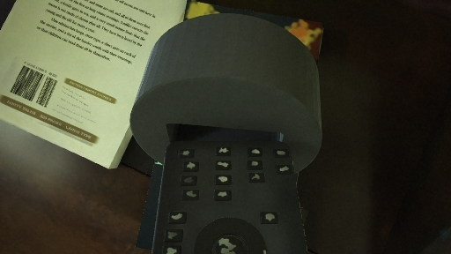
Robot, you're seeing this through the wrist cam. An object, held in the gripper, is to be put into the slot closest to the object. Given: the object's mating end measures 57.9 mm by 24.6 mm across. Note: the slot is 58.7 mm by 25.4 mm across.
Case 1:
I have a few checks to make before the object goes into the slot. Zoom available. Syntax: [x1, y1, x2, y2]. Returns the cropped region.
[120, 24, 350, 254]
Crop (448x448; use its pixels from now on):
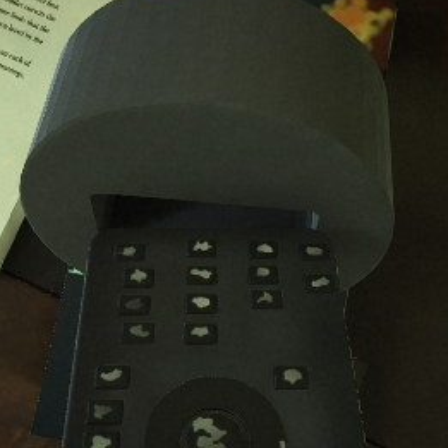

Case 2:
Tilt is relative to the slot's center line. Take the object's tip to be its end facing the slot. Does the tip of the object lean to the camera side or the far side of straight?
It leans to the far side, by 8°.

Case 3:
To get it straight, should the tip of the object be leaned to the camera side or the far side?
Lean it 8° to the camera side.

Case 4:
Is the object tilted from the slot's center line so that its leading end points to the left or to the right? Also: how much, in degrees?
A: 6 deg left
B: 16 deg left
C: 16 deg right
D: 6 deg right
A

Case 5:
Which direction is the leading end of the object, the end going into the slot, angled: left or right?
left

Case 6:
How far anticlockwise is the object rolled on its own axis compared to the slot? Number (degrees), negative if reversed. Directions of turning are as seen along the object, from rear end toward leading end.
0

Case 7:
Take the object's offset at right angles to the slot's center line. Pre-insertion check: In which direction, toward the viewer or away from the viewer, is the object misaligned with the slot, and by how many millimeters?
Toward the viewer, 5.3 mm

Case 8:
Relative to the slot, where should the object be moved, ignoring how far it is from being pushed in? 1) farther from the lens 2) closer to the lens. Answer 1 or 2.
1

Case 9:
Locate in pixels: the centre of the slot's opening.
[203, 229]

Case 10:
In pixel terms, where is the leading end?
[210, 254]

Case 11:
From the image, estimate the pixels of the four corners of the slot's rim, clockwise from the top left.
[88, 191], [319, 212], [308, 264], [101, 244]

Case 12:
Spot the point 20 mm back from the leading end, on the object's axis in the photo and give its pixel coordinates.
[211, 322]

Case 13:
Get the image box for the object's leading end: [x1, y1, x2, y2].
[99, 225, 322, 281]

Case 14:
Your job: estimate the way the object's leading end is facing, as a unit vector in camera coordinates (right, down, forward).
[-0.01, -0.73, 0.68]

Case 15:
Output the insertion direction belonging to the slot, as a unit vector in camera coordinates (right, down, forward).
[0.11, -0.81, 0.58]

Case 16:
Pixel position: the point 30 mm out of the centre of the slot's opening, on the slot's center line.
[189, 332]

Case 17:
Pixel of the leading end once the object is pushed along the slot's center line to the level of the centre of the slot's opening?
[215, 220]
